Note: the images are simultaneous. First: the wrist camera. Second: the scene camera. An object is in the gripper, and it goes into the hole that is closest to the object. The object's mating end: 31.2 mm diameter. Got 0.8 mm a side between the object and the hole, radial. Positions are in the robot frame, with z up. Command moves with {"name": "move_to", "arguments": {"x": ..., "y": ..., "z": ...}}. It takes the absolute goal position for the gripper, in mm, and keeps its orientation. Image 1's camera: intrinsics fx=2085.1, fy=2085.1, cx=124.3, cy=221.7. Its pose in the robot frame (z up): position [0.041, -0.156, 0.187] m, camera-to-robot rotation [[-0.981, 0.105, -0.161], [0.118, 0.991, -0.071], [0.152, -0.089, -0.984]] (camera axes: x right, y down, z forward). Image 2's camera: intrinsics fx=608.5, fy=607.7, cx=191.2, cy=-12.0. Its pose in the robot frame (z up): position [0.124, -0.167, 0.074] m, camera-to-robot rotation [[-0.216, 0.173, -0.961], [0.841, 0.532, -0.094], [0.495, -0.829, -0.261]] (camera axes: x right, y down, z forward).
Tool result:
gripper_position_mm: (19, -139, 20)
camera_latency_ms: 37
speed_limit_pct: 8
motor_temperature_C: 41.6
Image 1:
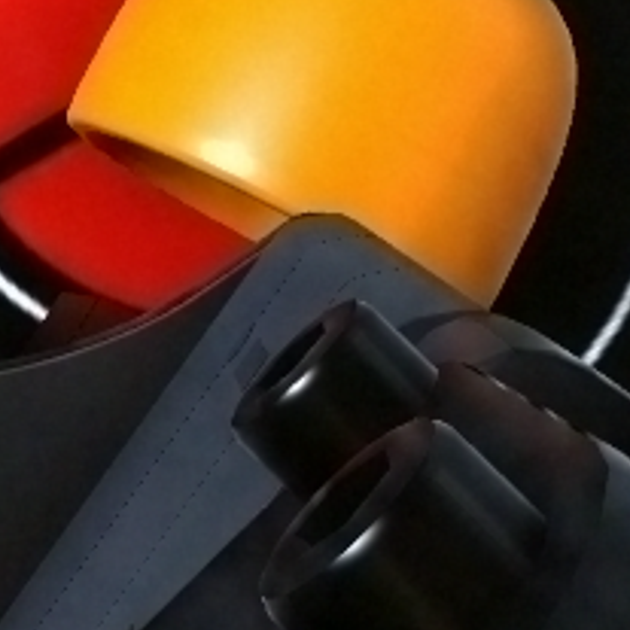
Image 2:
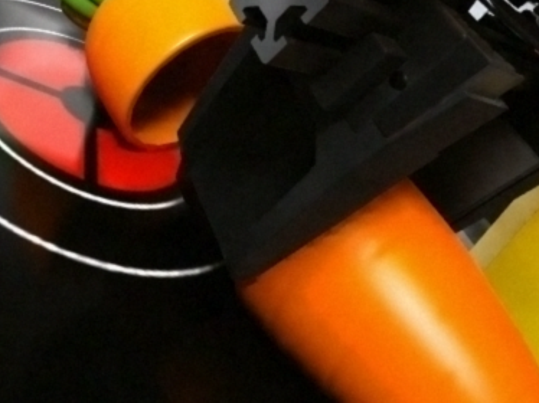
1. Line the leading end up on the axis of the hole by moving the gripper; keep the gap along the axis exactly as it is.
{"name": "move_to", "arguments": {"x": 22, "y": -141, "z": 22}}
